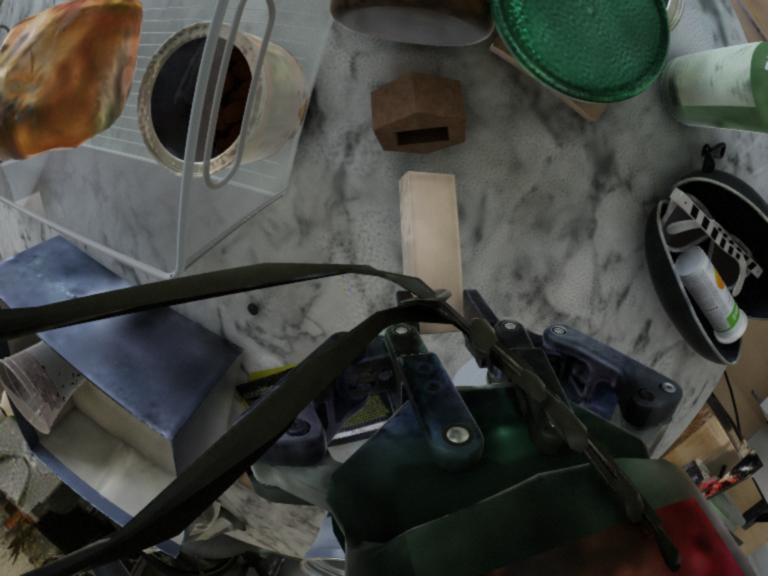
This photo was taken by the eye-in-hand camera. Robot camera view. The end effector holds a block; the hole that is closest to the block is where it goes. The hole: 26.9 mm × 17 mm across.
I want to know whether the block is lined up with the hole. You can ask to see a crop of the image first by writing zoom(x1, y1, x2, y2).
zoom(290, 120, 570, 400)
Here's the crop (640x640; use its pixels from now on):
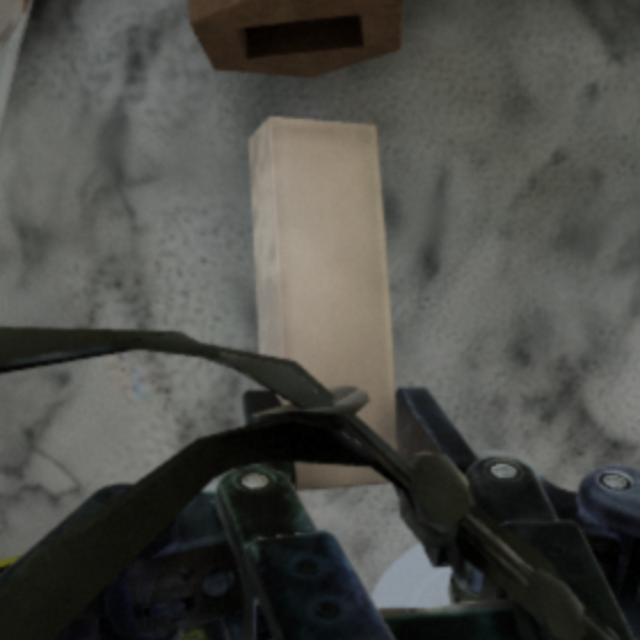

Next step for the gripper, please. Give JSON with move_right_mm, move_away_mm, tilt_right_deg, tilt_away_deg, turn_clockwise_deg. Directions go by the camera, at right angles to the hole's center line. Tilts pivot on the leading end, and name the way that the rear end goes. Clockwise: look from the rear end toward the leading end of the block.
{"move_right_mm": 0.1, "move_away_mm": -3.0, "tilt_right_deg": 1, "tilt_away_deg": 1, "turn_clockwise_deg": -26}

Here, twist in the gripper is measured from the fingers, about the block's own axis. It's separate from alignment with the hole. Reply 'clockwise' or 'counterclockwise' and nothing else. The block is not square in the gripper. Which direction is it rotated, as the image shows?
clockwise

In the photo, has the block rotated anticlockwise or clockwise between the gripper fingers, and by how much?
It has rotated 13° clockwise between the fingers.

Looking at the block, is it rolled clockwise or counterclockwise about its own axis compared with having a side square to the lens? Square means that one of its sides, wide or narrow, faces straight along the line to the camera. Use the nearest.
clockwise
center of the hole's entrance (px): (301, 37)
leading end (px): (311, 131)
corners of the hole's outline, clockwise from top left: (234, 28), (361, 14), (363, 46), (247, 59)
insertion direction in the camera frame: [-0.07, -1.00, 0.02]
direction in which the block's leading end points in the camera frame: [-0.04, -1.00, 0.04]
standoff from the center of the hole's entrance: 21.3 mm
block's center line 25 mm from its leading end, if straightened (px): (321, 243)
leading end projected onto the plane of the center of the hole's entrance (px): (302, 42)
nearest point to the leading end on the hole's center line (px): (311, 126)
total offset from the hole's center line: 3.0 mm
